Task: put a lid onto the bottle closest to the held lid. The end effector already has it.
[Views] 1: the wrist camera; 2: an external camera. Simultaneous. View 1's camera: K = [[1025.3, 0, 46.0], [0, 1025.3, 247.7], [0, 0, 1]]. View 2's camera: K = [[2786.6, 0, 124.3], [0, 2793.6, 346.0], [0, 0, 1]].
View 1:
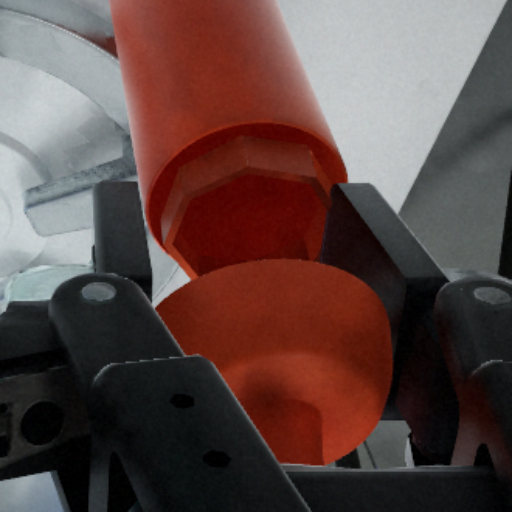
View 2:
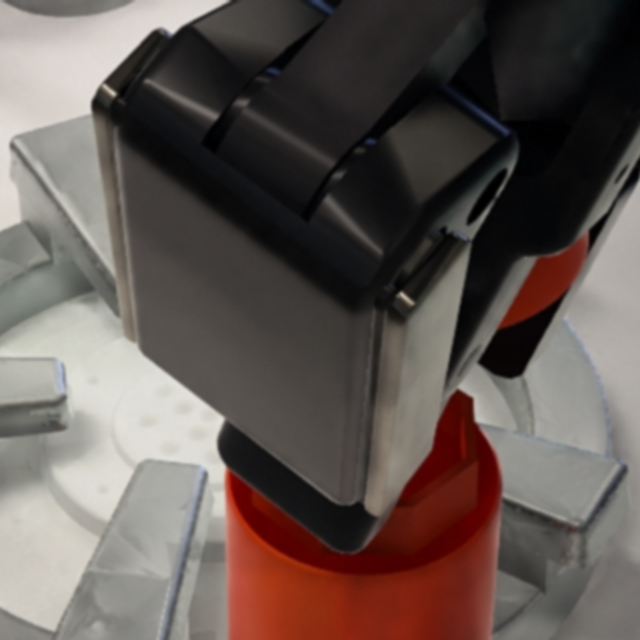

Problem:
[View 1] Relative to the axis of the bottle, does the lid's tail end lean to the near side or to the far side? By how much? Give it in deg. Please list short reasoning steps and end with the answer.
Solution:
If it were straight, the lid would be seen about 51° from end-on
It's seen about 51° from end-on
Its tail end leans 51 - 51 = 0°
Answer: 0 degrees
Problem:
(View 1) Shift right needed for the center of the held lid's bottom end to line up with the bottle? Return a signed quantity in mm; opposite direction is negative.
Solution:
2.2
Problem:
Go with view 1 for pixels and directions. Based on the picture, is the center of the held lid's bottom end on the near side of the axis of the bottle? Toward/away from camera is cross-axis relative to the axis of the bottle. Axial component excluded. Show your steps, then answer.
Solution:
View 1: leading end at (259, 346), bottle at (252, 233)
View 2: leading end at (433, 238), bottle at (363, 430)
Let g be the gap along the axis, d the offset away from view 1's camera, and s the offset to the right in view 1
s ≈ -2.2 mm
In view 1 it looks 15.7 mm out along the axis: 0.71 g + 0.7 d + 0.01 s = 15.7
In view 2 it looks 8.3 mm across the axis (right is positive): -0.95 d - 0.3 s = 8.3
Solving: g = 30.1 mm, d = -8.0 mm
Answer: Yes
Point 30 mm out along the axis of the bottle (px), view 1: (280, 378)
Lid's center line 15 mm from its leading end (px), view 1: (276, 435)
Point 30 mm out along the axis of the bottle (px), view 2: (361, 237)
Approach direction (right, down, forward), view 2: [0.06, 0.76, 0.65]
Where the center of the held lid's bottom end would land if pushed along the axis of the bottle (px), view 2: (430, 431)
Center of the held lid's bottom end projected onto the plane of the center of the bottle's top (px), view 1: (232, 201)
